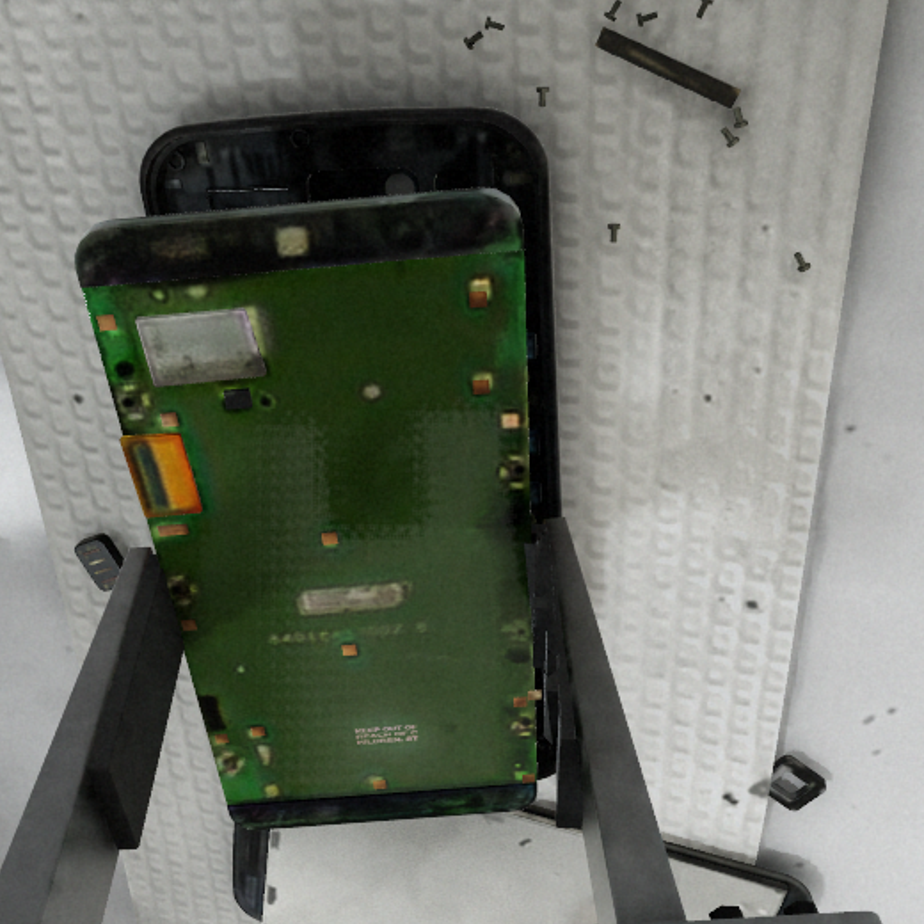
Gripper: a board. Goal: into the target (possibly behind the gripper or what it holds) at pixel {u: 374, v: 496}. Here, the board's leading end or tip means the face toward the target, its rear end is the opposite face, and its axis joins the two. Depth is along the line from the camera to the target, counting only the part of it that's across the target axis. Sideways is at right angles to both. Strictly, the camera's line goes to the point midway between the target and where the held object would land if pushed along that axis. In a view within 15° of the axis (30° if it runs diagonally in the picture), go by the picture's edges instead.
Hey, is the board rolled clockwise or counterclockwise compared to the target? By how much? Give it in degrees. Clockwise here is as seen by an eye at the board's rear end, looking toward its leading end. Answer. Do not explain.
2 deg clockwise
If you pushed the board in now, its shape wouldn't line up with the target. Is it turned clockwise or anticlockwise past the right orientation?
It's turned clockwise past it.
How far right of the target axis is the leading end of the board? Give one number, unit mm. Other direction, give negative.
1.6
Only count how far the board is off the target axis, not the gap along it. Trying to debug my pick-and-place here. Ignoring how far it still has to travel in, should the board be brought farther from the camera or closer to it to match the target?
Closer
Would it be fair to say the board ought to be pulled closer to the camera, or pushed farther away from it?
pulled
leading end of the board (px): [349, 564]
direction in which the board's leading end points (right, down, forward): [-0.03, -0.57, 0.82]
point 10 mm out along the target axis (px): [359, 524]
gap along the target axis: 18.7 mm
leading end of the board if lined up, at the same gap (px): [346, 550]
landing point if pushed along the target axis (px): [377, 509]
